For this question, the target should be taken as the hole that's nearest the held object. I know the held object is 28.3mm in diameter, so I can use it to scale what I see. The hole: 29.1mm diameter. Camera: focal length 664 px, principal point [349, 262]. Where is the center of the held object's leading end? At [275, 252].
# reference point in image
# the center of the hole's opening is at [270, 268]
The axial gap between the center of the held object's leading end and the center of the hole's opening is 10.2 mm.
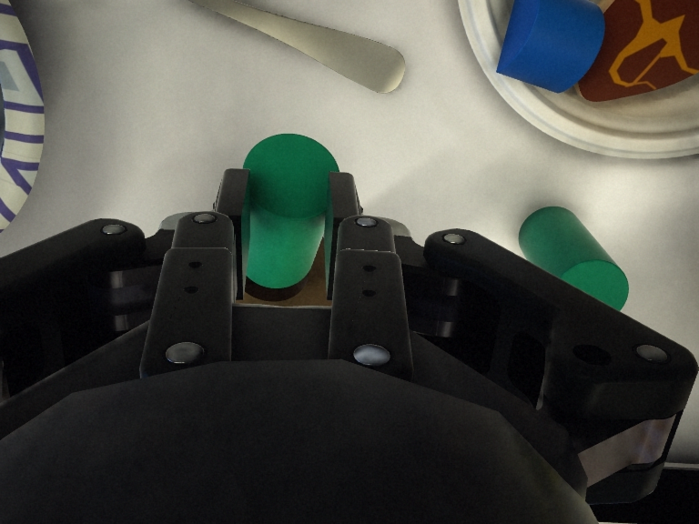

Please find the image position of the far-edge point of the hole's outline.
[278, 238]
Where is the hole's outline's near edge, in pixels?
[262, 300]
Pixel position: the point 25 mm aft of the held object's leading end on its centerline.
[281, 223]
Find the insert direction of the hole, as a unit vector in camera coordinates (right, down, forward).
[-0.24, 0.55, 0.80]
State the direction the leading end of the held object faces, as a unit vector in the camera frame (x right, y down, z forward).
[-0.18, 0.36, 0.91]
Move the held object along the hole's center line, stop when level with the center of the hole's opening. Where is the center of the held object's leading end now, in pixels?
[271, 267]
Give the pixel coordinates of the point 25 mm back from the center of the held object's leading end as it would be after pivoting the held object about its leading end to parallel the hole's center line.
[286, 210]
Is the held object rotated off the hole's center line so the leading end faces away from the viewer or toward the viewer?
Away
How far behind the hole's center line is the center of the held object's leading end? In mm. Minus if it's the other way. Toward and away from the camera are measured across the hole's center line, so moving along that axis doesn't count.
0
